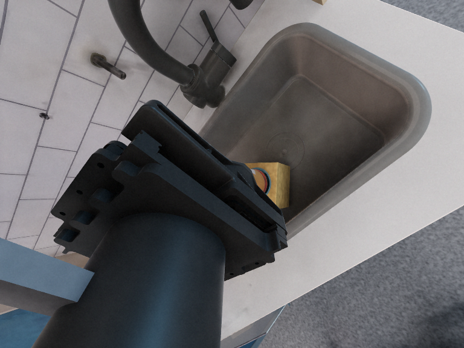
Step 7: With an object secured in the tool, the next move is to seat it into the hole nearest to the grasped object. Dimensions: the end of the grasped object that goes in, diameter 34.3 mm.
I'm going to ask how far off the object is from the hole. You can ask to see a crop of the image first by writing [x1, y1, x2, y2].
[210, 140, 310, 240]
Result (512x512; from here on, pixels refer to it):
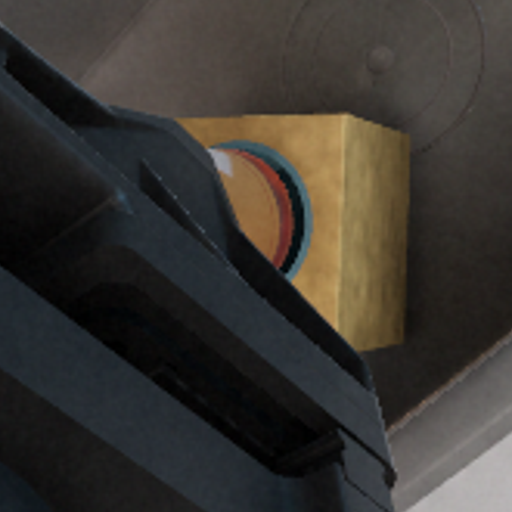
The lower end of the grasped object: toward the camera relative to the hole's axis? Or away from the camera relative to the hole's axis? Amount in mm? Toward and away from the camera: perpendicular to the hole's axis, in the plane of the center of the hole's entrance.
0.1 mm toward
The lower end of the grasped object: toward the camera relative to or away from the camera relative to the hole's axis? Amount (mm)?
0.1 mm toward
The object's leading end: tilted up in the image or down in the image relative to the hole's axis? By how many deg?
5° up
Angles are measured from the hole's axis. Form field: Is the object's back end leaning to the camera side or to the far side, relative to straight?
The back end leans 5° to the camera side.
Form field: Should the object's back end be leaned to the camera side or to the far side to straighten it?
The back end should be leaned 5° to the far side.
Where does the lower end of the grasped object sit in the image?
(226,221)
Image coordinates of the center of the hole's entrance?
(235,222)
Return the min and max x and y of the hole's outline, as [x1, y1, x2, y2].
[171, 148, 304, 298]
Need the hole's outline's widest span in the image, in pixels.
150
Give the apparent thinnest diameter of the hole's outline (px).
133
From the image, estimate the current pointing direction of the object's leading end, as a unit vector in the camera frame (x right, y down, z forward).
[0.50, -0.01, 0.86]
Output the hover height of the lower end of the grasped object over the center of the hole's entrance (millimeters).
4.5
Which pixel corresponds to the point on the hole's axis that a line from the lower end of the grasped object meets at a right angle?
(226,222)
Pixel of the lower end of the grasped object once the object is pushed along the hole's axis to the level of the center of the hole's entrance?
(235,222)
